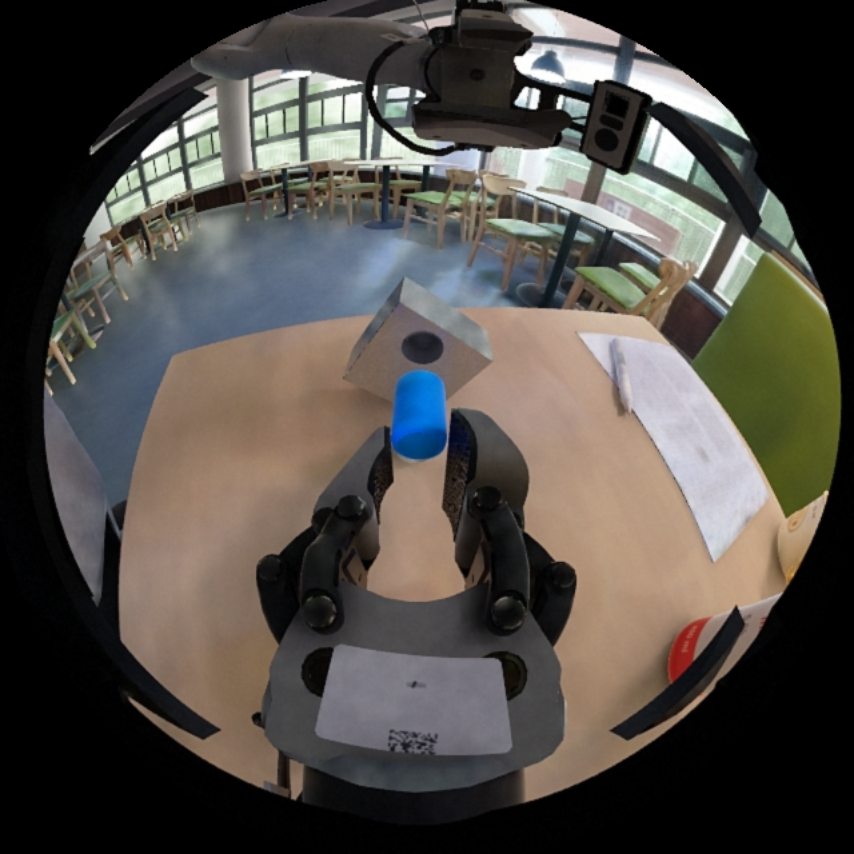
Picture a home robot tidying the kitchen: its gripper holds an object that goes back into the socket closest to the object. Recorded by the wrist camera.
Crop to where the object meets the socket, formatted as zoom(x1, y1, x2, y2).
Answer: zoom(330, 290, 520, 480)
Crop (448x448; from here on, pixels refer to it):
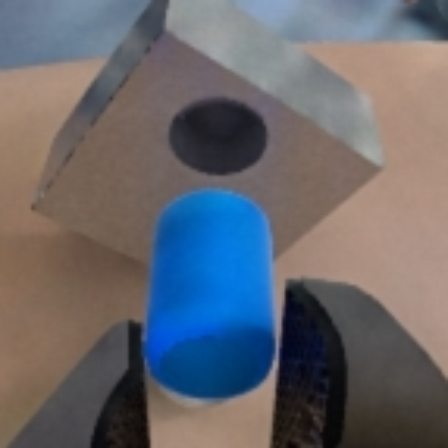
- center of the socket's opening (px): (218, 138)
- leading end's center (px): (212, 234)
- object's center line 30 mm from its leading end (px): (210, 342)
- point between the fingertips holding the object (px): (212, 332)
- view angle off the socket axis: 38°
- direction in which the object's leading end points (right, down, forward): [0.00, -0.75, 0.66]
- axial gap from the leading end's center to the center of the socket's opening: 38 mm
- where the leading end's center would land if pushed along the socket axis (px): (219, 127)
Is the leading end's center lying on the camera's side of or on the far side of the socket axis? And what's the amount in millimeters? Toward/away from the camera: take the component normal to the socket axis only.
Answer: camera's side, 3 mm
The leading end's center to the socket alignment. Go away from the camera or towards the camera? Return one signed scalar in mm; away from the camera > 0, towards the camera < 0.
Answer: 3
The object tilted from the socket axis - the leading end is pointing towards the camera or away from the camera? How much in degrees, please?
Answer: away, 4°
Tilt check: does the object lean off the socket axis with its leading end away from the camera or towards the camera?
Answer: away
